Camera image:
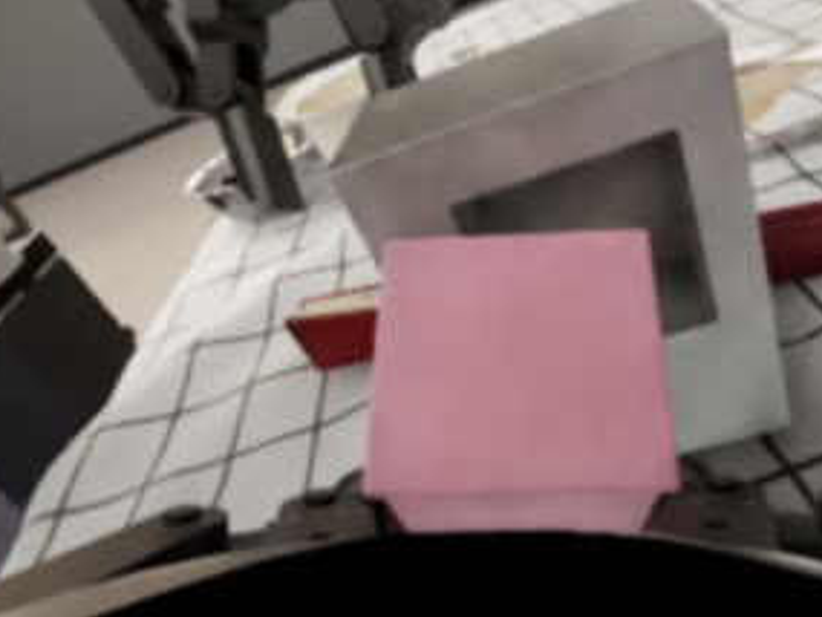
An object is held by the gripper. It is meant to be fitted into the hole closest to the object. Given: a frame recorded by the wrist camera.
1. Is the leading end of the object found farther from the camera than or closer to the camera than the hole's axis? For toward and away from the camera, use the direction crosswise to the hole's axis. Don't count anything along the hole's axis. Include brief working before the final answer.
Leading end at (519, 299), hole at (591, 266)
Gap along the axis ≈ 15.2 mm
Pushed straight in, it lands at (518, 265)
Its miss has a component of 9.4 px closer to the camera
Scale that way ≈ 3.64 px/mm
Offset = 9.4 / 3.64 = 2.6 mm
Final answer: Closer
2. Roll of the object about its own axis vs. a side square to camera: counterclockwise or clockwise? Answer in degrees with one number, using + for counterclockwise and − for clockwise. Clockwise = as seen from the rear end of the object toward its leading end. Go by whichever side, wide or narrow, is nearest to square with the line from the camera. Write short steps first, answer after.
Across its leading end, its midline runs from (405, 303) to (633, 296)
Square to the camera, that would run from (405, 302) to (633, 297)
So it's rolled about 1° counterclockwise
Final answer: +1
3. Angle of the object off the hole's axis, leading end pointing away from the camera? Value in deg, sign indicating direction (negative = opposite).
-26
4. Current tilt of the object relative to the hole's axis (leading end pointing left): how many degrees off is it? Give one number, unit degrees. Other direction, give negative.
-3
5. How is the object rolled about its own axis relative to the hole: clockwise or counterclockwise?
Clockwise
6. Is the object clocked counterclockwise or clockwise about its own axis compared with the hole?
Clockwise
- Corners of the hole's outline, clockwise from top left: (447, 205), (677, 127), (720, 321), (523, 376)
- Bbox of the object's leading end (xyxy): [382, 225, 648, 354]
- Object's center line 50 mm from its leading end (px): (524, 526)
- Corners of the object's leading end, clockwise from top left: (382, 235), (648, 225), (621, 348), (422, 354)
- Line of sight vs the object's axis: 58 degrees
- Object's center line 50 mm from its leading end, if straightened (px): (523, 463)
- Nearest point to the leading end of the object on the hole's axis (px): (598, 300)
